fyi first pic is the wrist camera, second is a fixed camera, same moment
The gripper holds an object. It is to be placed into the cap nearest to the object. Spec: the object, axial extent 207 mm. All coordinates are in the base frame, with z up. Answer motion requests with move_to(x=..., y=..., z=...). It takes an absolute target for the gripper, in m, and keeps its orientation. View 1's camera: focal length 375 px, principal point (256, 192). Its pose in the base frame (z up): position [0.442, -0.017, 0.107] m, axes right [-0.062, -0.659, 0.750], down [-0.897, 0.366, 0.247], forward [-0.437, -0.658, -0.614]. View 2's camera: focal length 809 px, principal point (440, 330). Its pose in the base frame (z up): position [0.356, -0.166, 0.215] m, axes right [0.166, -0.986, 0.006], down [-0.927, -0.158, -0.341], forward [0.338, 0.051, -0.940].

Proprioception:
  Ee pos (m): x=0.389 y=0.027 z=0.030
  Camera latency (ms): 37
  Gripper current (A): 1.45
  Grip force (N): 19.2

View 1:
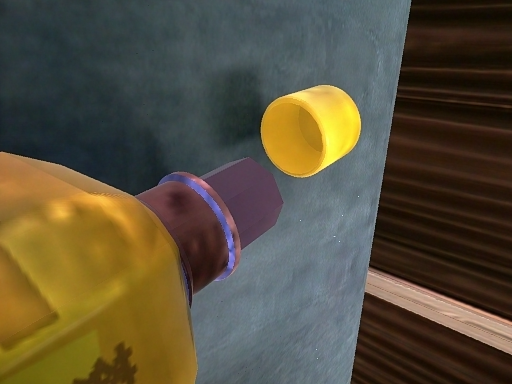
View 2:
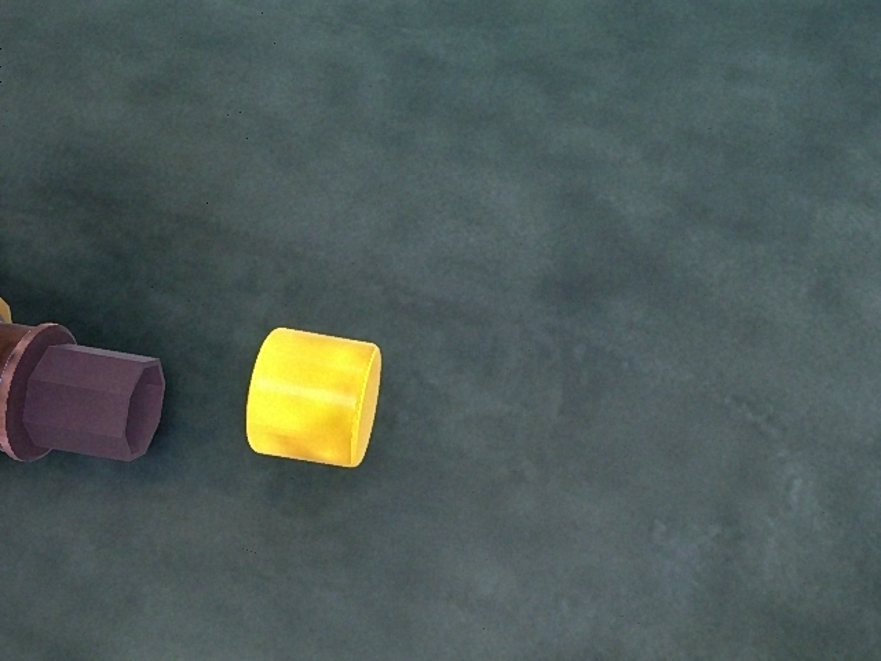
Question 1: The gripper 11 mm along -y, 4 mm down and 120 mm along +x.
move_to(x=0.509, y=0.016, z=0.026)
